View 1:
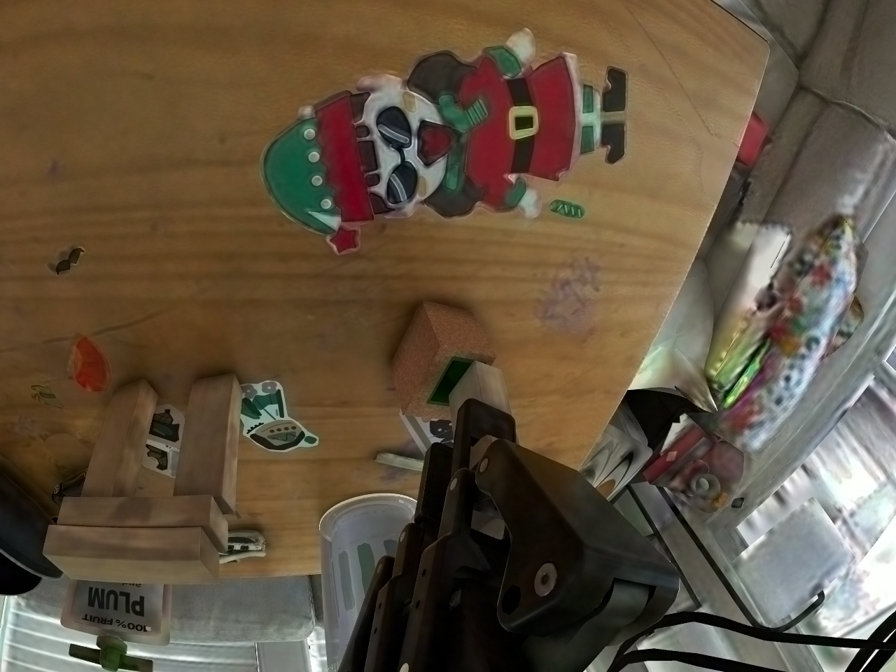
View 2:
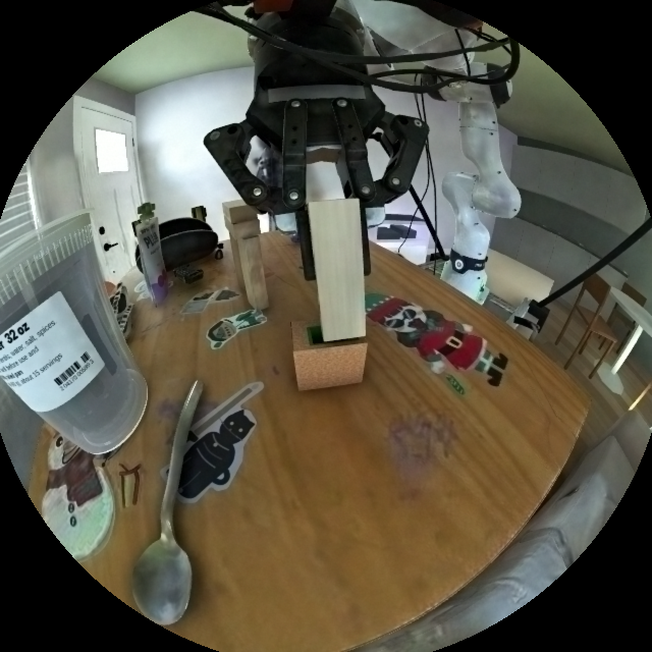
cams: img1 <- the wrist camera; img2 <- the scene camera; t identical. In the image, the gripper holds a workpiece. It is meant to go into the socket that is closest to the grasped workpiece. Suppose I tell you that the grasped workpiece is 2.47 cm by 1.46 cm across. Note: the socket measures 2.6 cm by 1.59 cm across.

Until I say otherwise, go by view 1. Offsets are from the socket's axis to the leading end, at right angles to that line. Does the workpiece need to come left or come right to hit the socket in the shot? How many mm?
Left, 8.0 mm
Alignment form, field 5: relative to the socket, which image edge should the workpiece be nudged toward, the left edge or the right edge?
Left edge
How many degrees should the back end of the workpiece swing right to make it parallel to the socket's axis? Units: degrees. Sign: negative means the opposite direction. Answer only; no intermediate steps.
10
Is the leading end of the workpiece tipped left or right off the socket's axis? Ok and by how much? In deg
right, 10 degrees
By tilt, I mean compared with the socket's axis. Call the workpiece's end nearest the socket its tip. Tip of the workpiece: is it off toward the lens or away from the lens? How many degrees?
Away from the lens, 5°
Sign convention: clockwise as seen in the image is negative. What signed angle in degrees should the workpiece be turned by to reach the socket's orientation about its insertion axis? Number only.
3
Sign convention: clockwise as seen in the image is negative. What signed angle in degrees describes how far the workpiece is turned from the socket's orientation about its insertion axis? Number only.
-3
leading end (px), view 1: (474, 382)
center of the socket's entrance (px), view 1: (455, 383)
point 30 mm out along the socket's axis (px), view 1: (475, 431)
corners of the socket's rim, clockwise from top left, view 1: (452, 359), (482, 365), (458, 404), (429, 400)
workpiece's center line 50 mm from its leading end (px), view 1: (489, 471)
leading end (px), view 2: (342, 333)
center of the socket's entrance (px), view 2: (332, 333)
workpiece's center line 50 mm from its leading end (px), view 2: (336, 248)
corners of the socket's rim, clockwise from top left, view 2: (309, 328), (349, 323), (355, 339), (313, 344)
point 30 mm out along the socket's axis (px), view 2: (332, 290)
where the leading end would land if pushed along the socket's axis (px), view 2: (342, 338)
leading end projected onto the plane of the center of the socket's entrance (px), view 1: (471, 376)
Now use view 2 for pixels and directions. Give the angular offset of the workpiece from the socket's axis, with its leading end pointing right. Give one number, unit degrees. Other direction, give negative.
6
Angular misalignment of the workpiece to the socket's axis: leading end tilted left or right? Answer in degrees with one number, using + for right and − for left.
6
